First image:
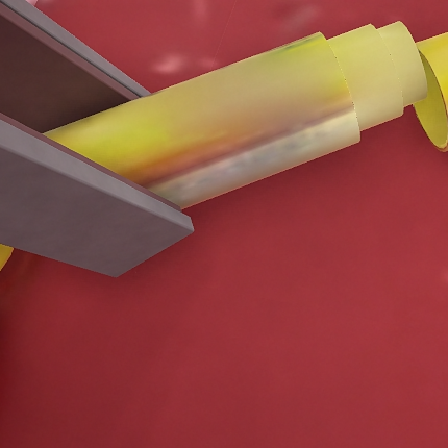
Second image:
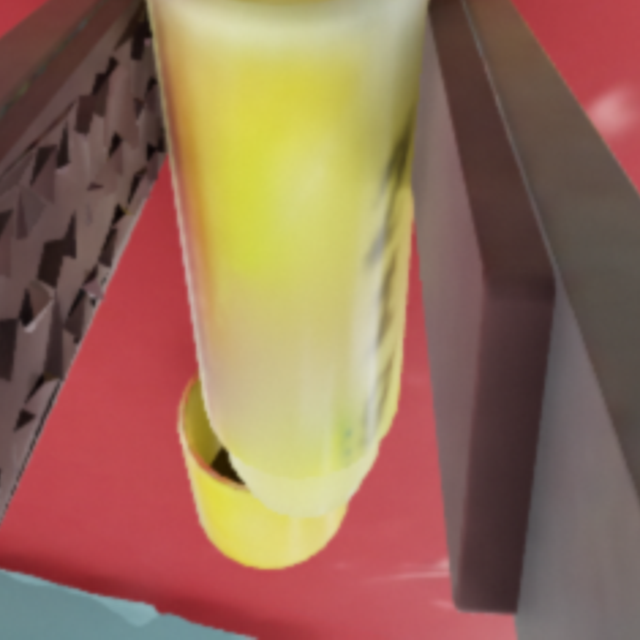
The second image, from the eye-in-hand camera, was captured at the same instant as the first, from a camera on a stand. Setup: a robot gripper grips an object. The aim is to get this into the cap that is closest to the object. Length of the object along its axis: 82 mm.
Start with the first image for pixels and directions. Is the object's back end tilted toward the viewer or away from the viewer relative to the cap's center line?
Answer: away

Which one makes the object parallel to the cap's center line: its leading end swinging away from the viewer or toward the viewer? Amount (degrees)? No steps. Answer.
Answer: away, 3.2°

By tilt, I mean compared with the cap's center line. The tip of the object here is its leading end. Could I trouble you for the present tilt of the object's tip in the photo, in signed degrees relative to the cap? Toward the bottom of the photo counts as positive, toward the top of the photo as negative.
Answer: -2.0°

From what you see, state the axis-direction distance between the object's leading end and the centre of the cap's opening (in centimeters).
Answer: 0.13 cm

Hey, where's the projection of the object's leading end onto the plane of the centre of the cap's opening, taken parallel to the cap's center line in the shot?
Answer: (417, 58)

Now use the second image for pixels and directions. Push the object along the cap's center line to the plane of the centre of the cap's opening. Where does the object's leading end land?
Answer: (304, 459)

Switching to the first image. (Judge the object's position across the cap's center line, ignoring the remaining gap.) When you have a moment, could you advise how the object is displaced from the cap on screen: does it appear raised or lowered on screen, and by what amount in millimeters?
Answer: Raised, 8.7 mm

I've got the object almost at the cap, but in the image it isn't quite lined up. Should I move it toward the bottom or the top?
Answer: bottom

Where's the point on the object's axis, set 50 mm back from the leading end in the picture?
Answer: (187, 144)

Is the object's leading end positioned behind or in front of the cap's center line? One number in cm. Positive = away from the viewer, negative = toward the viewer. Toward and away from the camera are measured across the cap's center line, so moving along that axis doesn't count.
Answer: -0.20

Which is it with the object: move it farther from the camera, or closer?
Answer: Move it farther from the camera, 2.0 mm.

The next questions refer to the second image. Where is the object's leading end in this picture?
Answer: (304, 454)

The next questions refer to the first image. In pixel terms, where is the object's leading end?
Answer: (411, 60)

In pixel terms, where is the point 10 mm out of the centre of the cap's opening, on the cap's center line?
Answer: (383, 113)

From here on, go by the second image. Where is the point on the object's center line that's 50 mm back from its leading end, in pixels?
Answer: (295, 199)

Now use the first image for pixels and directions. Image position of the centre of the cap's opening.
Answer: (426, 98)

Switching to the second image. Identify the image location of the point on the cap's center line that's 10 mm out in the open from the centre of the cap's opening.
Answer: (260, 374)

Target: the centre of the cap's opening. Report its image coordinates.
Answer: (264, 411)
